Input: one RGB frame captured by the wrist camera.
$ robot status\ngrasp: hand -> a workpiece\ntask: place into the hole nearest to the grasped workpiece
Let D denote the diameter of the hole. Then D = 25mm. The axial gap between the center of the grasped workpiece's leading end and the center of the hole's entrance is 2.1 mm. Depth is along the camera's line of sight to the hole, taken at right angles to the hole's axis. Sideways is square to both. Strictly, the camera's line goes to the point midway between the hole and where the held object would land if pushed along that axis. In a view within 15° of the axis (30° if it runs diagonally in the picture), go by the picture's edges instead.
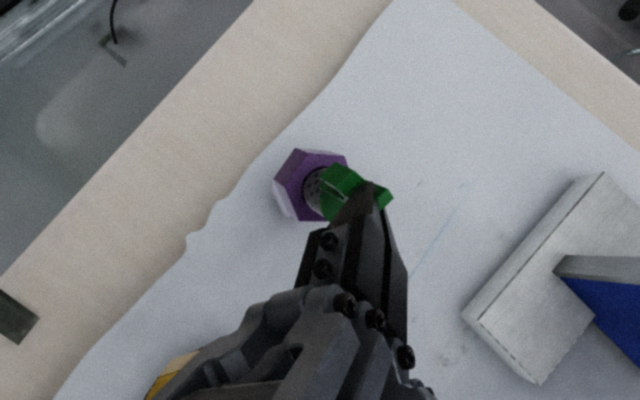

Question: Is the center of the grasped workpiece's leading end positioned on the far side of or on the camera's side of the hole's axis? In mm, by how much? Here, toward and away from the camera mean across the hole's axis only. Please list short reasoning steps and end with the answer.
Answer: Leading end at (321, 188), hole at (322, 189)
Gap along the axis ≈ 2.1 mm
Pushed straight in, it lands at (319, 187)
Its miss has a component of 3.4 px towards the camera
Scale that way ≈ 1.63 px/mm
Offset = 3.4 / 1.63 = 2.1 mm
Answer: Camera's side, 2.1 mm
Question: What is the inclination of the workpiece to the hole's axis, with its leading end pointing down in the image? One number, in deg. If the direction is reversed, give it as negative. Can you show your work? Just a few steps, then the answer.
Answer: Leading end at (321, 188)
50 mm back along its center line: (370, 214)
If it were straight, that would be at (370, 216)
The difference has a component of 1.5 px up in the image
At about 2.38 px/mm, that's 1.5 / 2.38 = 0.6 mm
Its rear end leans asin(0.6 / 50) = 1° that way, so its leading end points down in the image
Answer: 1
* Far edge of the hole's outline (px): (339, 198)
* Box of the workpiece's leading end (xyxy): [302, 168, 338, 206]
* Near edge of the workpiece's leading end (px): (305, 179)
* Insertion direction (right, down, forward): [-0.41, -0.26, 0.87]
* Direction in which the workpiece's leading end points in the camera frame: [-0.41, -0.25, 0.88]
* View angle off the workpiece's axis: 28 degrees
